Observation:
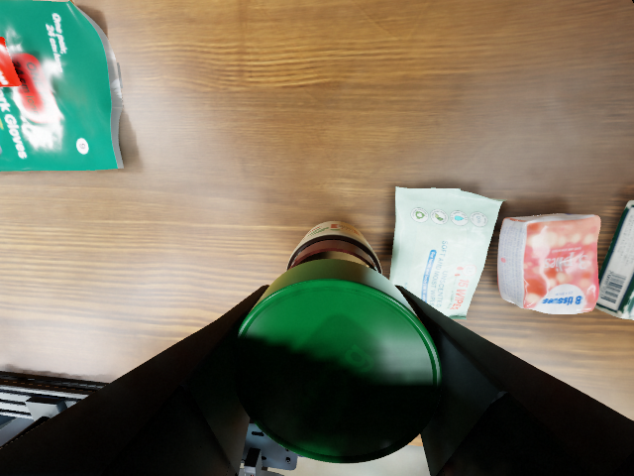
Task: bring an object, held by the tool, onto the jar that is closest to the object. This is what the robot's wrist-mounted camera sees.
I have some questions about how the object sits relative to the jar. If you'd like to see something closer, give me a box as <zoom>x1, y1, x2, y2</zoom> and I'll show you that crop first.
<zoom>230, 150, 490, 410</zoom>
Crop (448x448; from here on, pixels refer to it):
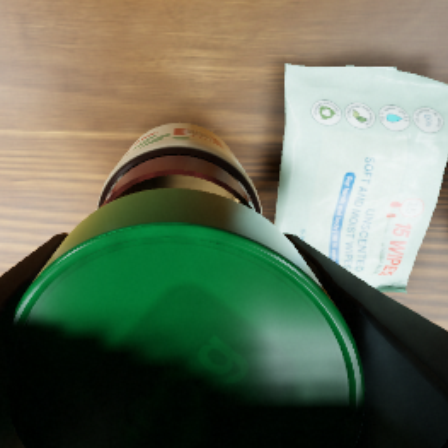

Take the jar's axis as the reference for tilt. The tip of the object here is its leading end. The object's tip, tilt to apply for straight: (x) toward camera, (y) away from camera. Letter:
x

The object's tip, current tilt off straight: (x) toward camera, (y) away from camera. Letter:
y
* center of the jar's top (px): (175, 254)
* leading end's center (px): (175, 321)
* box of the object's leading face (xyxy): [43, 188, 318, 437]
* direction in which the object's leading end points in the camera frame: [0.10, -0.16, 0.98]
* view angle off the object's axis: 37°
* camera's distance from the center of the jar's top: 11.3 cm
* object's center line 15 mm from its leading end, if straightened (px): (173, 376)
